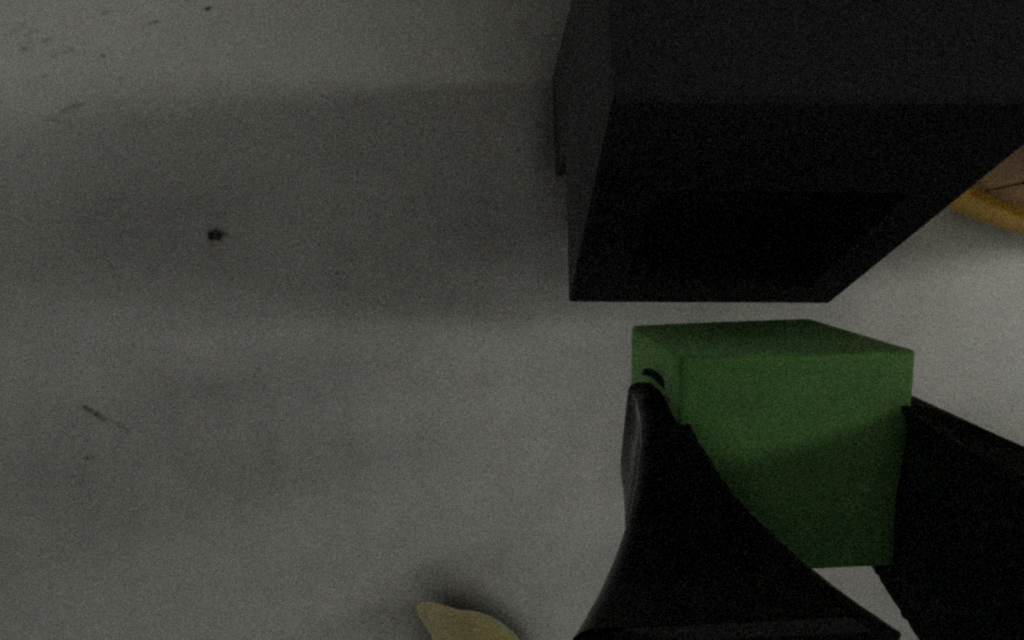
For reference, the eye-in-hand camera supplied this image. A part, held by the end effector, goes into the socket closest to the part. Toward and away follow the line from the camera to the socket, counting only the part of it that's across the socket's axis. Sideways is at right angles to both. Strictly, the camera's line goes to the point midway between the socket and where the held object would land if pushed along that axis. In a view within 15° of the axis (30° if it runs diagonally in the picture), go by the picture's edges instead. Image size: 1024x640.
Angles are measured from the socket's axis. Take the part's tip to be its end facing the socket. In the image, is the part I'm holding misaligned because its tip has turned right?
Yes
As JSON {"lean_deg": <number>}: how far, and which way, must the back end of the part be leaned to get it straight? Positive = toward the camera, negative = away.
{"lean_deg": 26}
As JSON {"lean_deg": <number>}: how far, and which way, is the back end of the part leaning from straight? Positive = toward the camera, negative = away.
{"lean_deg": -26}
